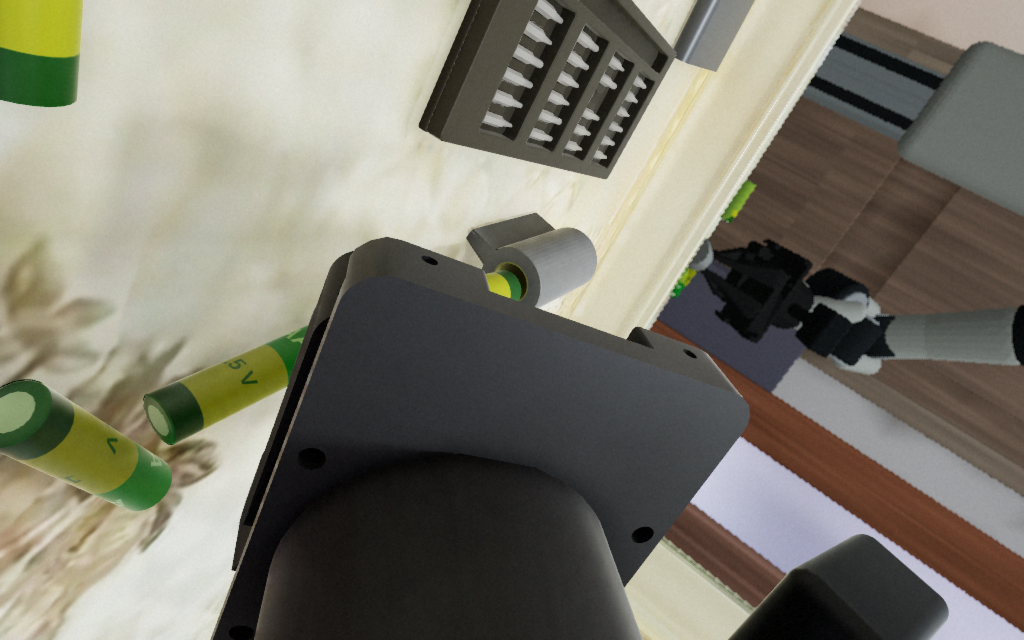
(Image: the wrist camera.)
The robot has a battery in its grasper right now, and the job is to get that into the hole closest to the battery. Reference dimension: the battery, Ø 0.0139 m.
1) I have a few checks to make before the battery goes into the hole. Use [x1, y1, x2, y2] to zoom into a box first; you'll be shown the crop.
[460, 240, 560, 340]
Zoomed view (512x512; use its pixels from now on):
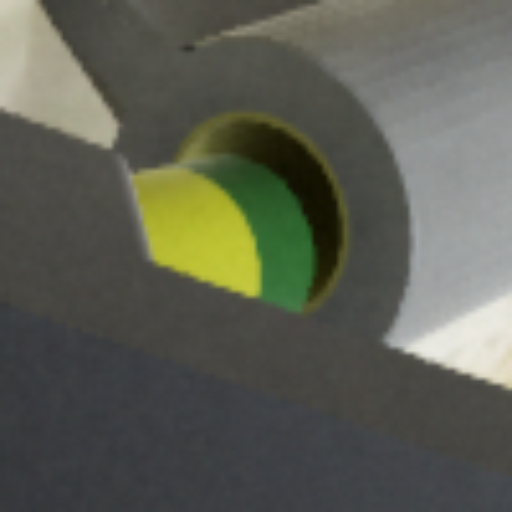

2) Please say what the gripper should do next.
Tilt the battery's tail end 4.7° down in the image, pivoting on its leading end. Move the battery 1.5 mm up in the image and 1.8 mm away from the camera. Then guide it straight in.

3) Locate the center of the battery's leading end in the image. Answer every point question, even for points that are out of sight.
(234, 250)

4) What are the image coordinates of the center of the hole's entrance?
(255, 218)

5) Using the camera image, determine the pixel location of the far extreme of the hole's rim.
(180, 250)

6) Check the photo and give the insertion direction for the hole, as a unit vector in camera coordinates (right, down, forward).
[0.53, -0.27, 0.80]

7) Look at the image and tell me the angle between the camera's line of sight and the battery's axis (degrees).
34.7°

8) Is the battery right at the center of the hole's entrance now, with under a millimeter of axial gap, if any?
No

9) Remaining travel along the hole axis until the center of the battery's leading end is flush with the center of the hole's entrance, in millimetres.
6.5 mm

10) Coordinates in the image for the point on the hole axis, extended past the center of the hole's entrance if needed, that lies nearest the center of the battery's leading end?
(207, 239)

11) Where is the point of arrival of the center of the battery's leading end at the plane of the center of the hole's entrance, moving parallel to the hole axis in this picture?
(281, 230)
